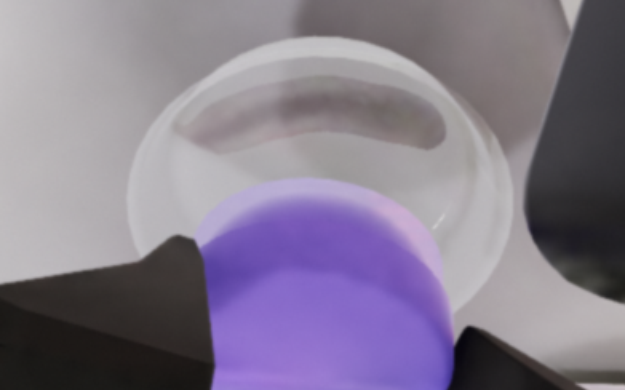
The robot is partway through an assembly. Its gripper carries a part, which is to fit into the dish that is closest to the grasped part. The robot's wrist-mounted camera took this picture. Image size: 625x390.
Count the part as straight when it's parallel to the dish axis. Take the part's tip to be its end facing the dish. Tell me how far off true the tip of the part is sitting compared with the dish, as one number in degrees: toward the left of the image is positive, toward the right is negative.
-4°
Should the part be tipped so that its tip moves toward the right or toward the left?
Its tip should move toward the left.
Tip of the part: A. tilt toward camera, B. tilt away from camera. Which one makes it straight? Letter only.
B
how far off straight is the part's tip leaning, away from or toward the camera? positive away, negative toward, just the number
-6°
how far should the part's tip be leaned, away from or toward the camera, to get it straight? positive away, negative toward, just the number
+6°
